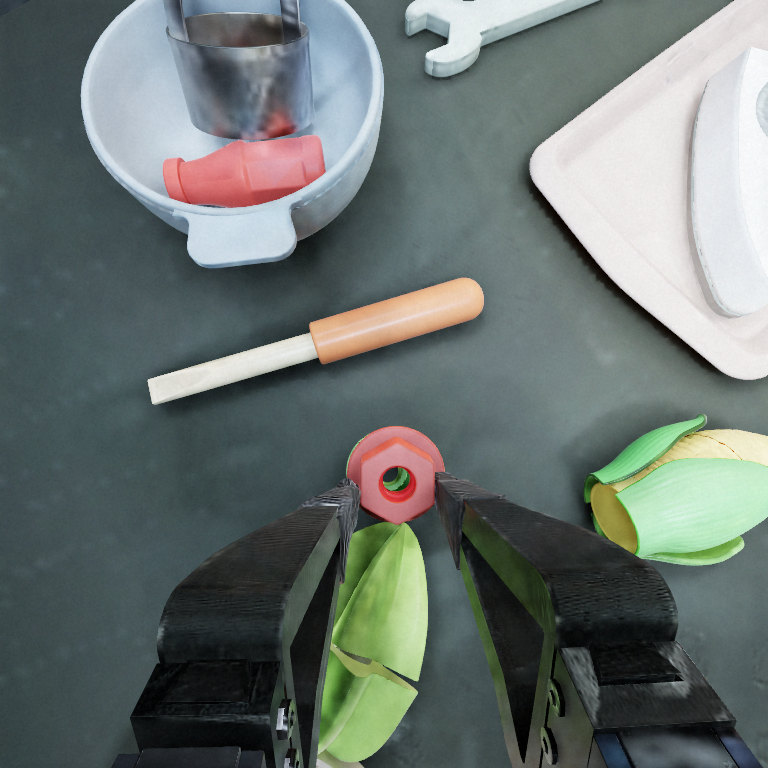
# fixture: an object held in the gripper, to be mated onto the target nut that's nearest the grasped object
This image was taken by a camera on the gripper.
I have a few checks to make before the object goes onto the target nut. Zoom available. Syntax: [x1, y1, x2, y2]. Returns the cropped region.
[310, 380, 470, 540]
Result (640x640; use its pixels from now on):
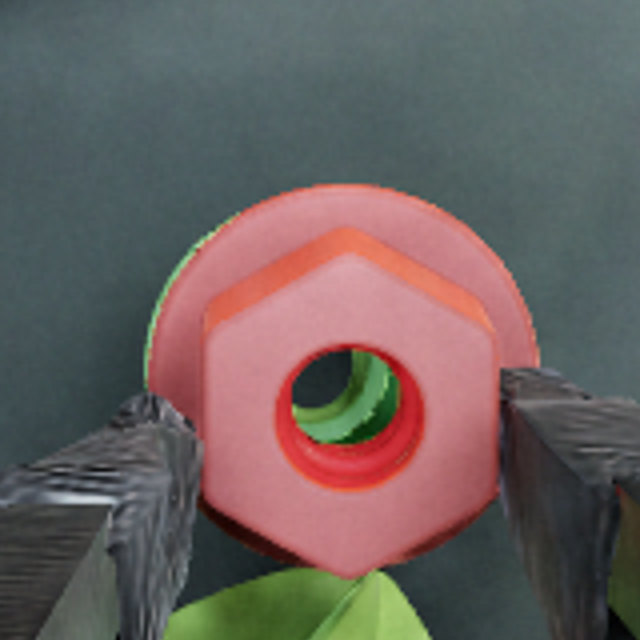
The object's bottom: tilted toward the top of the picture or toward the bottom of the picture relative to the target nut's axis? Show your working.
Bottom at [343, 374]
10 mm back along its center line: [348, 407]
If it were straight, that would be at [344, 373]
The difference has a component of 33.7 px toward the bottom of the picture
At about 12.26 px/mm, that's 33.7 / 12.26 = 2.7 mm
Its top leans asin(2.7 / 10) = 16° that way, so its bottom points toward the top of the picture
Final answer: up
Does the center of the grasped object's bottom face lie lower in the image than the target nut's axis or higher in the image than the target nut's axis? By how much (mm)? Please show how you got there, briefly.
Bottom at [343, 374], target nut at [309, 362]
Gap along the axis ≈ 26.3 mm
Pushed straight on, it lands at [339, 377]
Its miss has a component of 14.6 px toward the bottom of the picture
Scale that way ≈ 9.81 px/mm
Offset = 14.6 / 9.81 = 1.5 mm
Final answer: lower, 1.5 mm
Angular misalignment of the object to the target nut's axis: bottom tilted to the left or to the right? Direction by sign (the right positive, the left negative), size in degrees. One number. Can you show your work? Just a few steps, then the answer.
Bottom at [343, 374]
10 mm back along its center line: [348, 407]
If it were straight, that would be at [344, 373]
The difference has a component of 3.3 px to the right
At about 11.99 px/mm, that's 3.3 / 11.99 = 0.3 mm
Its top leans asin(0.3 / 10) = 2° that way, so its bottom points to the left
Final answer: -2
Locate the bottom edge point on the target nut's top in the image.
[310, 536]
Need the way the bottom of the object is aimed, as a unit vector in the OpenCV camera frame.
[-0.02, -0.06, 1.00]
